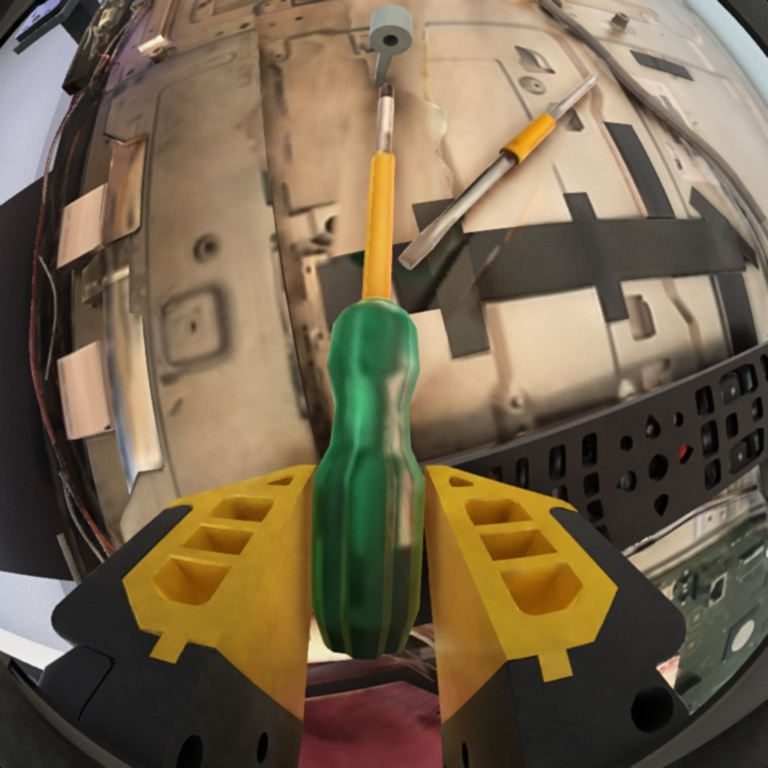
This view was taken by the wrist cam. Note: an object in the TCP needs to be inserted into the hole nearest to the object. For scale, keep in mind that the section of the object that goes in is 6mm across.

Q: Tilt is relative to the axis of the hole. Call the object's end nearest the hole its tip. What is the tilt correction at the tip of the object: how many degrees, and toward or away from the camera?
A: 10° toward the camera
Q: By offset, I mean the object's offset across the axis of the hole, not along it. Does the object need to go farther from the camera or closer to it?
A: Closer to the camera, by 7.1 mm.
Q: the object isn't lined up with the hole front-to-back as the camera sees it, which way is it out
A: back, away from the camera
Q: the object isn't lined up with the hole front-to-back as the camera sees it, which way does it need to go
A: forward, toward the camera
